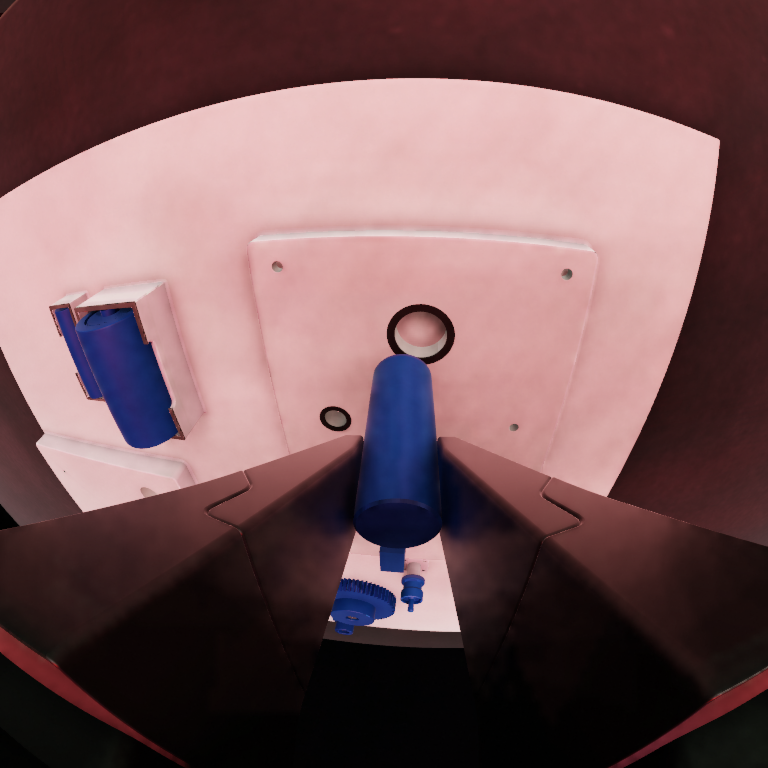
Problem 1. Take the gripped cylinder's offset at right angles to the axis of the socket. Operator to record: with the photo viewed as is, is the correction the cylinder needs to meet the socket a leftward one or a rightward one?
Rightward
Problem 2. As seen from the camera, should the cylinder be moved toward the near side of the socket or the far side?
near
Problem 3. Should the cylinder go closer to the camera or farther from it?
Closer
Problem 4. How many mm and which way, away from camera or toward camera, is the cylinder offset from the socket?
3 mm away from the camera.
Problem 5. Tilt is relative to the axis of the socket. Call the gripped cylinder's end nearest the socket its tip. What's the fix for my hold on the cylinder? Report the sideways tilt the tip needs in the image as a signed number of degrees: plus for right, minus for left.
3°
